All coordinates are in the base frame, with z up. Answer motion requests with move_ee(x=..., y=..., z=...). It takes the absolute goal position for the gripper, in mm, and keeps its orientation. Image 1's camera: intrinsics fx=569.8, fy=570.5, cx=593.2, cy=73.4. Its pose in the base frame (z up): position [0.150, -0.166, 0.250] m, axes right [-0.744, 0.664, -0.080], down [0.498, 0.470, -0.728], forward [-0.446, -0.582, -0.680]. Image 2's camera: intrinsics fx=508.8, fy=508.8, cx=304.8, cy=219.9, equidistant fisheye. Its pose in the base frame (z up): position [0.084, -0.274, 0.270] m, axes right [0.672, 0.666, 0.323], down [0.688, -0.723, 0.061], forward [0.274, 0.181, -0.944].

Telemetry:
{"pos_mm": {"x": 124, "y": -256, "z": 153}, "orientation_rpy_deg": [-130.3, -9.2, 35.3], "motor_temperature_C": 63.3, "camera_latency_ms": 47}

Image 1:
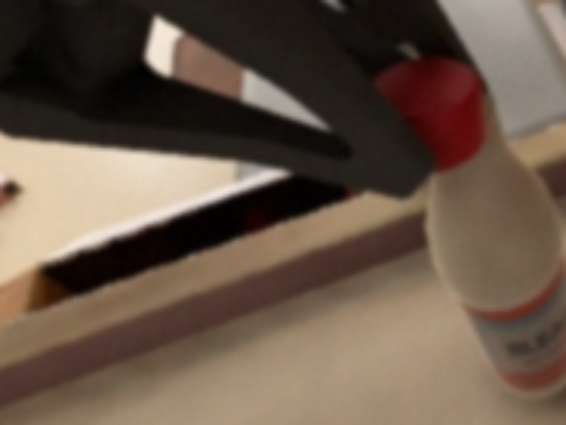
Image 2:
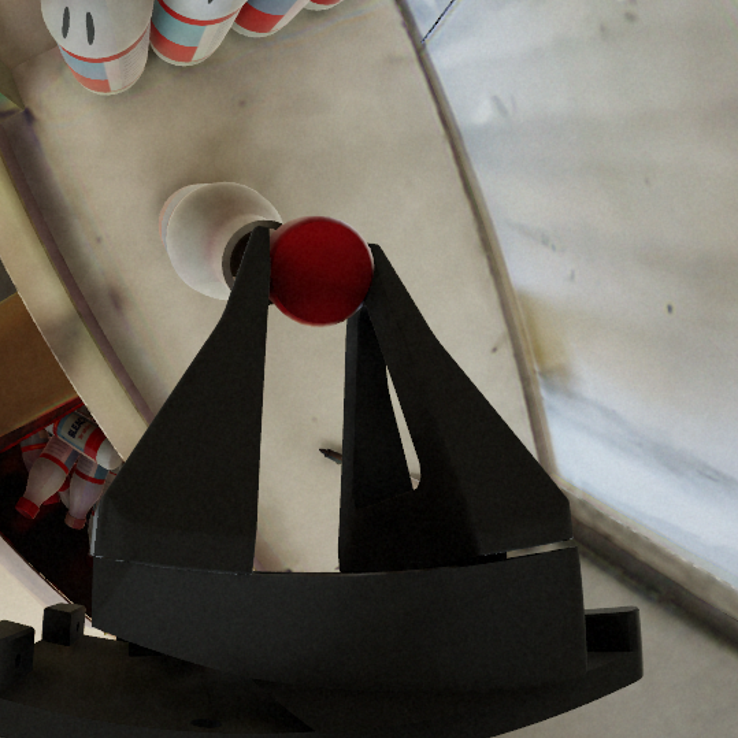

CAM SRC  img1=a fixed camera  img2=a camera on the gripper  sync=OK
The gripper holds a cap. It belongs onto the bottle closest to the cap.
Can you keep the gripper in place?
move_ee(x=124, y=-256, z=153)
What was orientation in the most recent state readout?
[-130.3, -9.2, 35.3]
